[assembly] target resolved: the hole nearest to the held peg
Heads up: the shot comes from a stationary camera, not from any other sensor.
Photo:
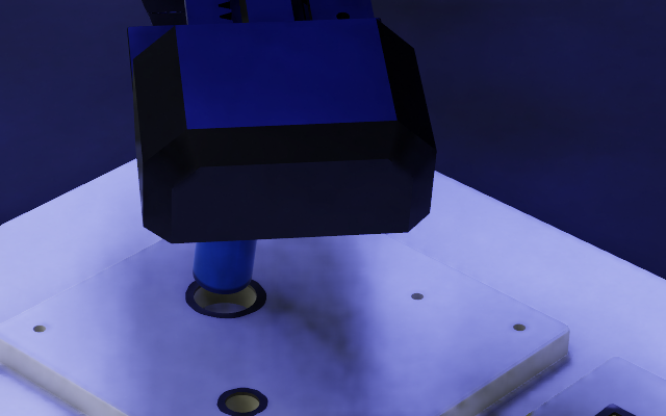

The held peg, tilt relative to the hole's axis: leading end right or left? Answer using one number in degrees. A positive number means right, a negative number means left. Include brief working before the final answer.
Leading end at (222,274)
10 mm back along its center line: (225,247)
If it were straight, that would be at (222,242)
The difference has a component of 3.2 px right
At about 3.78 px/mm, that's 3.2 / 3.78 = 0.8 mm
Its top leans asin(0.8 / 10) = 5° that way, so its leading end points left
=> -5
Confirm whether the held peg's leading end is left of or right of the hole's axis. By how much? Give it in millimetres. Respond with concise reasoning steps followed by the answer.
Leading end at (222,274), hole at (225,295)
Gap along the axis ≈ 9.9 mm
Pushed straight in, it lands at (221,305)
Its miss has a component of 3.1 px left
Scale that way ≈ 3.71 px/mm
Offset = 3.1 / 3.71 = 0.8 mm
=> 0.8 mm left
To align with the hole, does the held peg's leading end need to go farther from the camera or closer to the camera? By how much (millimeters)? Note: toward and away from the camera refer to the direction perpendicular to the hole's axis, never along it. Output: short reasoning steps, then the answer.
Leading end at (222,274), hole at (225,295)
Gap along the axis ≈ 9.9 mm
Pushed straight in, it lands at (221,305)
Its miss has a component of 9.5 px closer to the camera
Scale that way ≈ 2.05 px/mm
Offset = 9.5 / 2.05 = 4.6 mm
=> 4.6 mm farther
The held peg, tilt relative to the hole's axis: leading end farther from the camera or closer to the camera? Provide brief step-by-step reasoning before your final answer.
If it were straight, the held peg would be seen about 57° from end-on
It's seen about 45° from end-on
Its top leans 57 - 45 = 12° closer to the camera, so its leading end points farther from the camera
=> Farther
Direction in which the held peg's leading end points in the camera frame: [-0.12, 0.72, 0.68]
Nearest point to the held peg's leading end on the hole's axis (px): (225,264)
